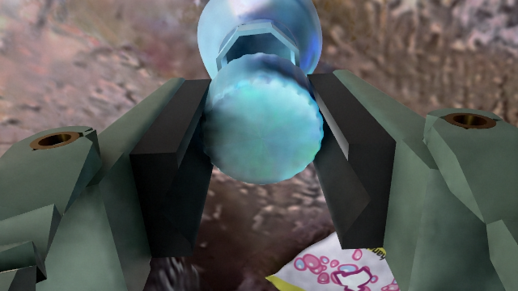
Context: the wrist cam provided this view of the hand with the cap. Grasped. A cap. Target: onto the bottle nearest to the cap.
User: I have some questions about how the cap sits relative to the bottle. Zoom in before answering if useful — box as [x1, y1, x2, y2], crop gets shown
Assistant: [170, 0, 400, 230]
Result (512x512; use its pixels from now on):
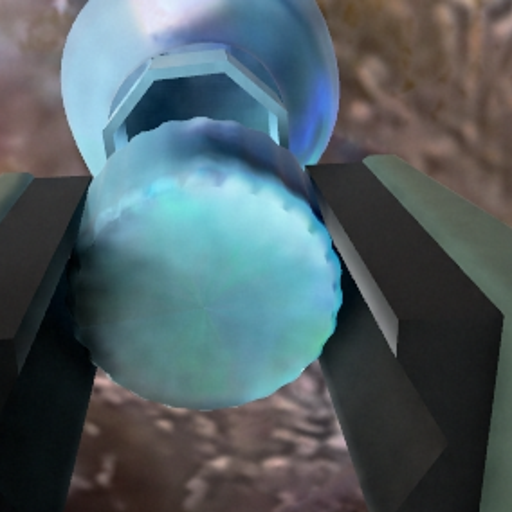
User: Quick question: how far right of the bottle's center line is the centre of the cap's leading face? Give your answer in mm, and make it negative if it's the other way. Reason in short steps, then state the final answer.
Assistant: Leading end at (201, 232), bottle at (198, 159)
Gap along the axis ≈ 6.4 mm
Pushed straight on, it lands at (201, 218)
Its miss has a component of 3.0 px right
Scale that way ≈ 7.26 px/mm
Offset = 3.0 / 7.26 = 0.4 mm
So: 0.4
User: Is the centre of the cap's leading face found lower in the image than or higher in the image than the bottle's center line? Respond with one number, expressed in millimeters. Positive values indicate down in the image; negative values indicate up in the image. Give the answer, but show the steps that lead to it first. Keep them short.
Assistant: Leading end at (201, 232), bottle at (198, 159)
Gap along the axis ≈ 6.4 mm
Pushed straight on, it lands at (201, 218)
Its miss has a component of 58.7 px down in the image
Scale that way ≈ 7.09 px/mm
Offset = 58.7 / 7.09 = 8.3 mm
So: 8.3
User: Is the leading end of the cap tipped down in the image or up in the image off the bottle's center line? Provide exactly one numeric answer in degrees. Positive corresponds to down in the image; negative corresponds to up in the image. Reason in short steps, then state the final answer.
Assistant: Leading end at (201, 232)
10 mm back along its center line: (203, 267)
If it were straight, that would be at (202, 258)
The difference has a component of 9.2 px down in the image
At about 7.74 px/mm, that's 9.2 / 7.74 = 1.2 mm
Its back end leans asin(1.2 / 10) = 7° that way, so its leading end points up in the image
So: -7
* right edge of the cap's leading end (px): (321, 231)
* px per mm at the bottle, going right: 7.4
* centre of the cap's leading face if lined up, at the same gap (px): (198, 171)
